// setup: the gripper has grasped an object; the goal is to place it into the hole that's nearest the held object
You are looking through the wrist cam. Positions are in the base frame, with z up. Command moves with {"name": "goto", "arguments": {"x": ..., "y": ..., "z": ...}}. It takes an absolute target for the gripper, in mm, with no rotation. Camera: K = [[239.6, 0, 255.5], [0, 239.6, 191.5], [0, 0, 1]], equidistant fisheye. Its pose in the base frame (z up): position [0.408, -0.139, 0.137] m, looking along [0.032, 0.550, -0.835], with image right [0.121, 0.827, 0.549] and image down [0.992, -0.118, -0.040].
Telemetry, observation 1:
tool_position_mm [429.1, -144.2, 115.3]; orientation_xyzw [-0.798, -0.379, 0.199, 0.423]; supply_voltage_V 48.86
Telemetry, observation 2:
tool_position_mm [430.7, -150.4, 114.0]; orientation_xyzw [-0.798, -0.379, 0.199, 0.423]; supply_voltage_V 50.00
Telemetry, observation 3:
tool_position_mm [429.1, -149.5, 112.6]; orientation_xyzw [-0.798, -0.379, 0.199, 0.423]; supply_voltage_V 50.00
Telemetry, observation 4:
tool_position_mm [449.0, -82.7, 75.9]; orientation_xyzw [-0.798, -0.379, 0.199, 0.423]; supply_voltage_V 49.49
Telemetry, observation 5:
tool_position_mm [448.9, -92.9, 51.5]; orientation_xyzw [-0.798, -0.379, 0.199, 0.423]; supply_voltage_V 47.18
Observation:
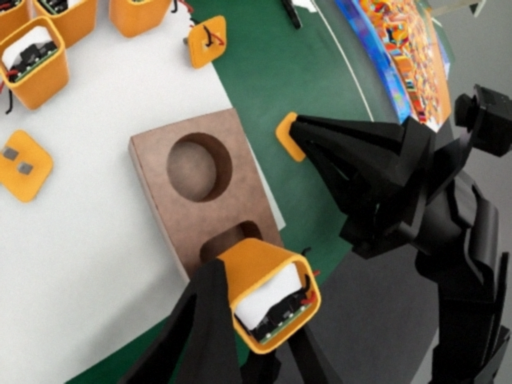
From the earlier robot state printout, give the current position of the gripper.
[448.9, -92.9, 51.5]
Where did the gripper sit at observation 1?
[429.1, -144.2, 115.3]
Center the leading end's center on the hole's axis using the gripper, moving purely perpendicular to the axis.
{"name": "goto", "arguments": {"x": 447.4, "y": -83.3, "z": 51.5}}
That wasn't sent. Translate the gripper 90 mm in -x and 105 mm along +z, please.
{"name": "goto", "arguments": {"x": 358.9, "y": -92.9, "z": 156.5}}
